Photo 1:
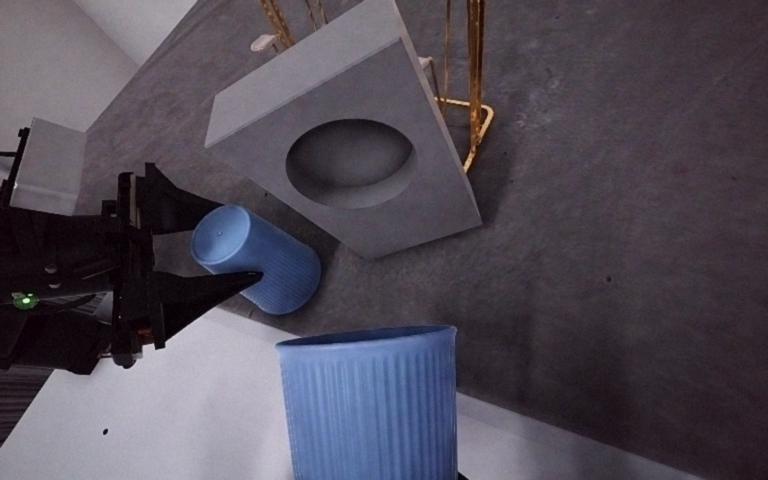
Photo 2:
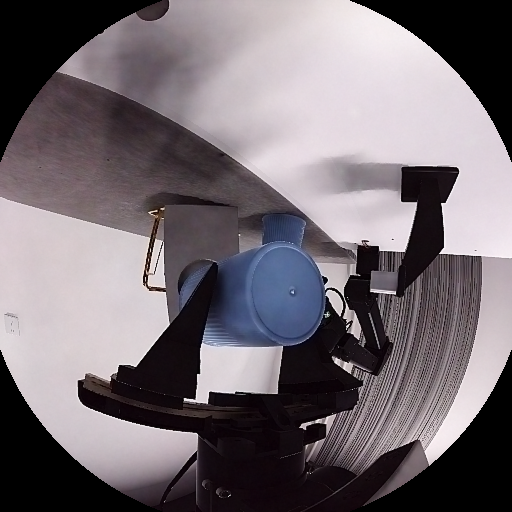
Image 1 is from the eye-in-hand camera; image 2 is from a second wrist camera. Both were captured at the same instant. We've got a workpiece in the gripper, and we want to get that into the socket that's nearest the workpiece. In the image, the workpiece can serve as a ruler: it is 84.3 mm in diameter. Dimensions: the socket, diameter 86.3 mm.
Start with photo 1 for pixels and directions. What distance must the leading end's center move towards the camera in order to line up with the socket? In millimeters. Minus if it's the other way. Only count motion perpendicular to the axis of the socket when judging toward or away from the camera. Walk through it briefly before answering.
Leading end at (367, 333), socket at (353, 171)
Gap along the axis ≈ 107.9 mm
Pushed straight in, it lands at (353, 162)
Its miss has a component of 9.1 px closer to the camera
Scale that way ≈ 1.05 px/mm
Offset = 9.1 / 1.05 = 8.7 mm
=> -8.7
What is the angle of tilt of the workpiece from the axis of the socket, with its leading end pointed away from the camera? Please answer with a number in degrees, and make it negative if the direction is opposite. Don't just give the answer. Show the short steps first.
If it were straight, the workpiece would be seen about 78° from end-on
It's seen about 93° from end-on
Its back end leans 93 - 78 = 15° farther from the camera, so its leading end points closer to the camera
=> -15
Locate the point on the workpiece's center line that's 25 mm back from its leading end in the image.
(371, 389)
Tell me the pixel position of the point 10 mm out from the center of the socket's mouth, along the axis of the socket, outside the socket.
(354, 183)
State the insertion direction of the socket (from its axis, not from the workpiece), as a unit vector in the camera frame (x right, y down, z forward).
[-0.11, -0.87, 0.47]
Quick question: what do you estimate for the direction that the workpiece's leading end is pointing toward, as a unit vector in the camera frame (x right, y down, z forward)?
[-0.09, -0.97, 0.22]
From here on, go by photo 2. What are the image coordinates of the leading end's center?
(220, 305)
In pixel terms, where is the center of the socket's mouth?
(205, 286)
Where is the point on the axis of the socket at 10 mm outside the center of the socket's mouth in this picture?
(206, 287)
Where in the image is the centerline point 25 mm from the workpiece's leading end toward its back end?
(229, 303)
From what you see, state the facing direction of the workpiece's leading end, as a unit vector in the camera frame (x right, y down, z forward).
[-0.52, 0.29, 0.80]
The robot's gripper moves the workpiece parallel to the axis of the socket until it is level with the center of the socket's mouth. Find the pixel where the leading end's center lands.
(202, 291)
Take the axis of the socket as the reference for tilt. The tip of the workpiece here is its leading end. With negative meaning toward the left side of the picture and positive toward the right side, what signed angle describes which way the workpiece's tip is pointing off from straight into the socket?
-7°
